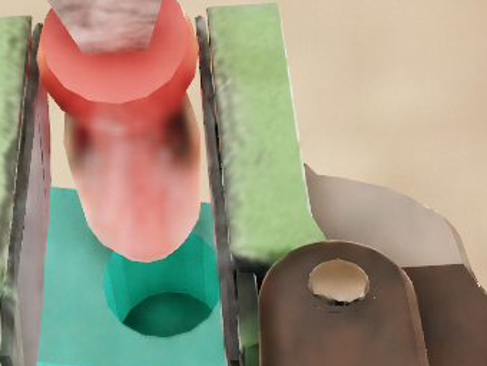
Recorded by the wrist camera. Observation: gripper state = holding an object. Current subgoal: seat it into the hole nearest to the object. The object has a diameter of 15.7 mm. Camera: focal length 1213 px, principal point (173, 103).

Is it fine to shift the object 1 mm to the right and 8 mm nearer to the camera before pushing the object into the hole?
No. Tilt the object's back end 9° further from the camera, pivoting on its leading end. Then make that move, and slide it straight in.
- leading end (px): (145, 221)
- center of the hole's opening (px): (162, 279)
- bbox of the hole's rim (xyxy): [103, 225, 222, 336]
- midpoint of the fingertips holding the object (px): (126, 102)
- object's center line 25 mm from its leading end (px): (135, 163)
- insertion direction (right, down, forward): [0.04, 0.52, 0.85]
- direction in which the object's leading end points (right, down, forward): [0.03, 0.37, 0.93]
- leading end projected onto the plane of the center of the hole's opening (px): (146, 228)
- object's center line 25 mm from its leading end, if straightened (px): (133, 134)
